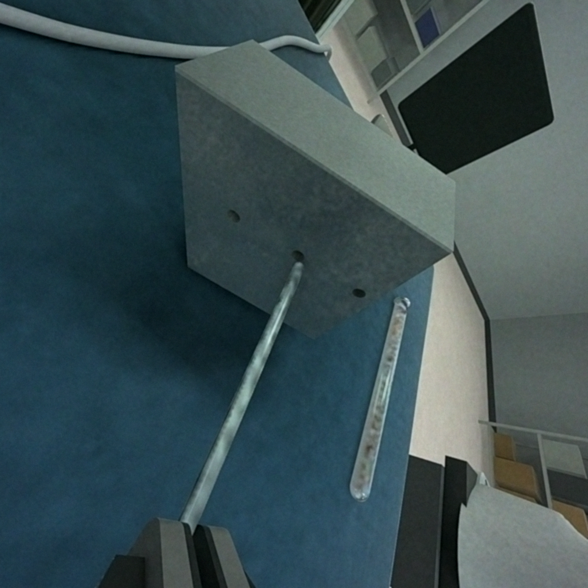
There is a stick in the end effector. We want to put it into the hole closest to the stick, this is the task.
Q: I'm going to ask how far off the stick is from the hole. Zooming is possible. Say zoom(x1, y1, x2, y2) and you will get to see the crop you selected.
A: zoom(240, 220, 340, 320)
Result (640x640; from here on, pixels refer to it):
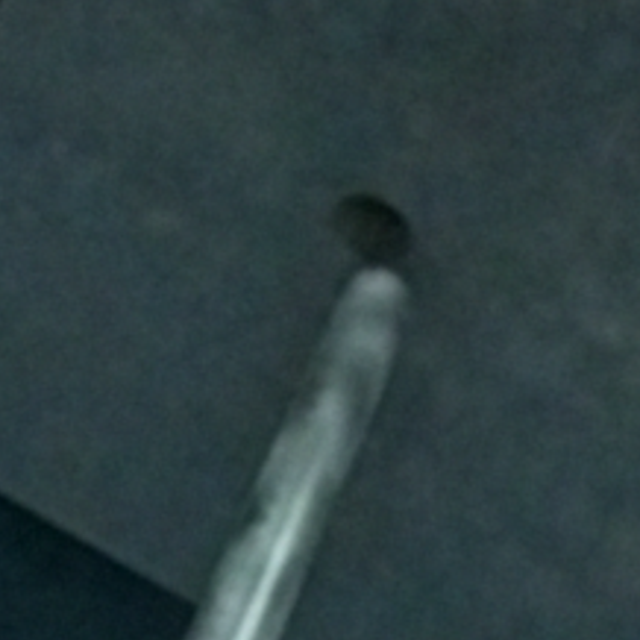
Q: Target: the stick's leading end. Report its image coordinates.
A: (386, 286)
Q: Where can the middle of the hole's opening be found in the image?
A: (372, 229)
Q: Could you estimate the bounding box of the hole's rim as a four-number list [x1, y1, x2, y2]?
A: [331, 194, 414, 263]
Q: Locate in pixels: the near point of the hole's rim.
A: (387, 201)
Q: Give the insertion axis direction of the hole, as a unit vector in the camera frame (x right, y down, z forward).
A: [0.39, -0.75, 0.54]
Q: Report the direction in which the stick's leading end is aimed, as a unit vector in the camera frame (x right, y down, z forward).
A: [0.33, -0.79, 0.52]
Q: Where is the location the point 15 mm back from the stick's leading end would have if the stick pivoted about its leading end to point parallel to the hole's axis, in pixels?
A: (286, 470)
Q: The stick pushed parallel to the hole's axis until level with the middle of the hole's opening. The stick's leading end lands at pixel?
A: (399, 261)
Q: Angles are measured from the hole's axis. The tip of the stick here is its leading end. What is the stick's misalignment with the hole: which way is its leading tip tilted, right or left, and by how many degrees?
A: Left, 4 degrees
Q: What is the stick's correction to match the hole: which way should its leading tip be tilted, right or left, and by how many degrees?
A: Right, 4 degrees
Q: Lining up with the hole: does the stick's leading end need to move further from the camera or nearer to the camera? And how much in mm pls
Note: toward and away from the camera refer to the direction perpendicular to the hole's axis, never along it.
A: 1.4 mm nearer
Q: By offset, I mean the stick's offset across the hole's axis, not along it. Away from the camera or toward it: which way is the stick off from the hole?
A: away
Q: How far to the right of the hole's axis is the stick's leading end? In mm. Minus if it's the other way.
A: 2.4
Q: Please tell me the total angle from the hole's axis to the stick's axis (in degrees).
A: 4
